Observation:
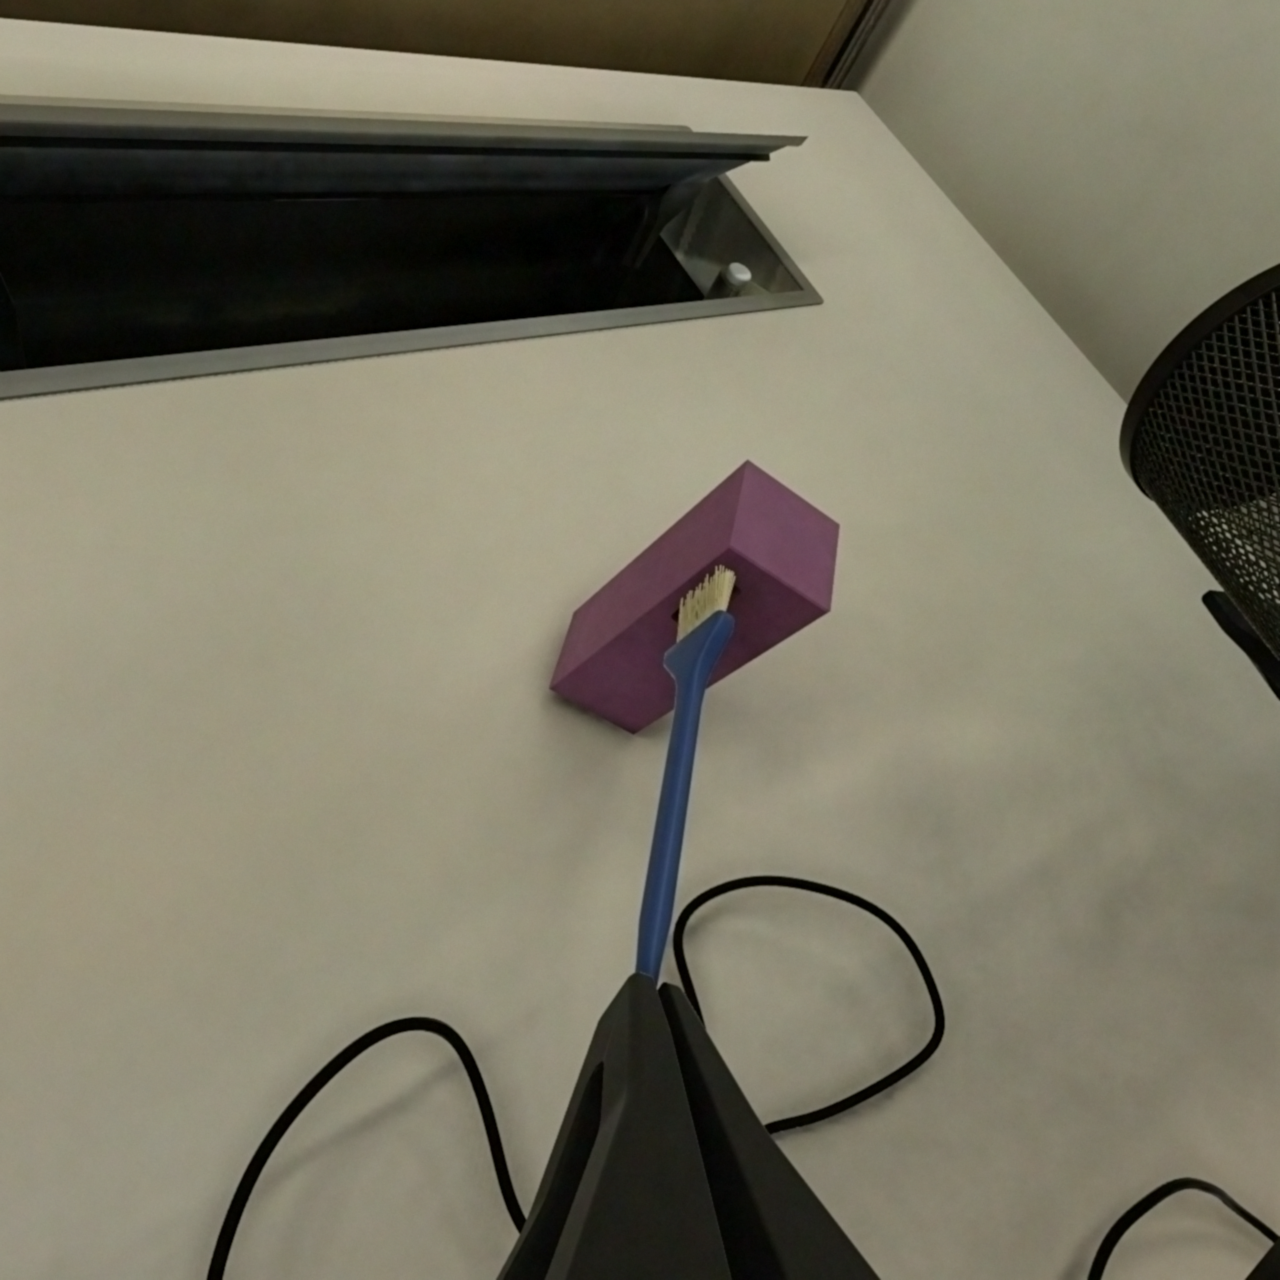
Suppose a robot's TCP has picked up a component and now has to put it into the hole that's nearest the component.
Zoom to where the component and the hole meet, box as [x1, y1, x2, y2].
[460, 460, 910, 910]
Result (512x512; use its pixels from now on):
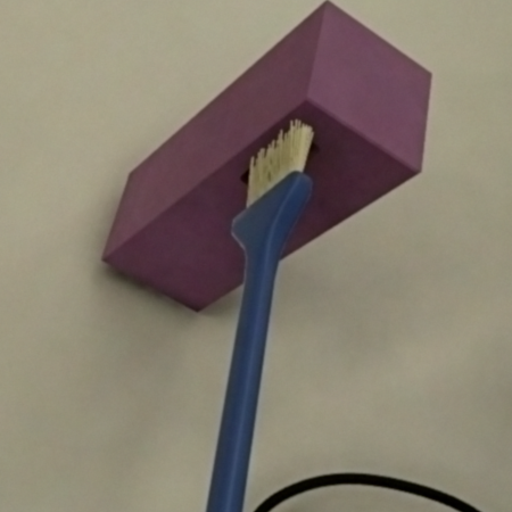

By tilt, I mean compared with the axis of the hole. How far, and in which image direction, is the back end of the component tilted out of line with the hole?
2.3° to the right

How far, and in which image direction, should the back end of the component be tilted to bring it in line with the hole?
2.3° to the left

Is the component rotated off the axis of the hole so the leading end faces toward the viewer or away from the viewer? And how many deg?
6.6° away

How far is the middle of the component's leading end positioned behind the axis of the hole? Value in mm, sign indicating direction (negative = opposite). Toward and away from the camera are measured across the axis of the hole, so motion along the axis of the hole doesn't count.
-15.5

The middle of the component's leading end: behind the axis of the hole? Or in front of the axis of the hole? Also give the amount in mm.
15.5 mm in front

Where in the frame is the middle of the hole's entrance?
(279, 164)

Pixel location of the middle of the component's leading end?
(280, 145)

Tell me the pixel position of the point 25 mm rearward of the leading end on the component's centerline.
(267, 230)

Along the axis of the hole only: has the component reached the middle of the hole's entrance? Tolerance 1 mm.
No

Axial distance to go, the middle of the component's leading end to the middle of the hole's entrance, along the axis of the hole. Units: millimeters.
7.7 mm

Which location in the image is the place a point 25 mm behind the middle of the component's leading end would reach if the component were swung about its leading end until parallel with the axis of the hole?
(260, 237)

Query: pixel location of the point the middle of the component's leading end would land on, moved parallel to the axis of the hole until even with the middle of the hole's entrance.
(286, 119)

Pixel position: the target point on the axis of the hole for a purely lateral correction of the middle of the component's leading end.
(273, 190)
